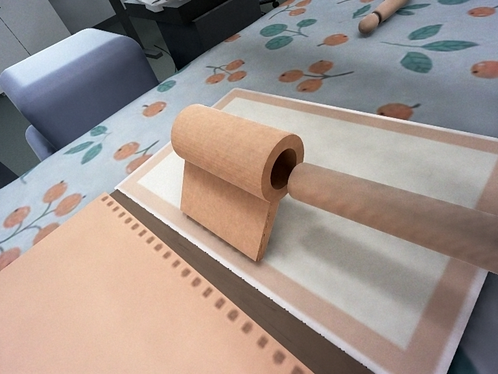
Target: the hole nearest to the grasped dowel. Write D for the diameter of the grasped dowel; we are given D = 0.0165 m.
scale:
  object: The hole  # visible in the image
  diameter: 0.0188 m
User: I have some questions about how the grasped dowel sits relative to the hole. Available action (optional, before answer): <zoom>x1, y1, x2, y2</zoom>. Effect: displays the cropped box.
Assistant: <zoom>190, 80, 420, 310</zoom>
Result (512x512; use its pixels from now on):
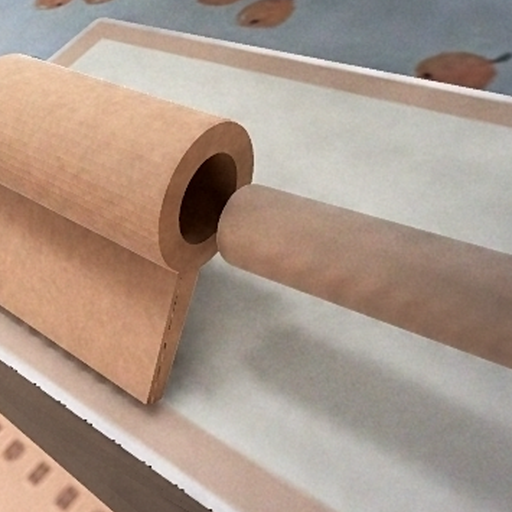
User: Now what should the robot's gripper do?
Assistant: Swing the grasped dowel's rear end 4° down in the image, pivoting on its leading end. Move the grasped dowel 2.2 mm up in the image and 3.7 mm closer to the camera. Then push it straight in.
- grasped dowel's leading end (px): [227, 219]
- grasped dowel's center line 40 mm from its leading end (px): [441, 289]
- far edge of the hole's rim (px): [230, 208]
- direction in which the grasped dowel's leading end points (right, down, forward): [-0.78, -0.30, 0.55]
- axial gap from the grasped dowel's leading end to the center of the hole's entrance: 3.5 mm
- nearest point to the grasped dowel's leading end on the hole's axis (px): [224, 205]
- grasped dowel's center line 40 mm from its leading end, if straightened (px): [433, 306]
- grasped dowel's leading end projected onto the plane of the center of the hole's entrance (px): [213, 213]
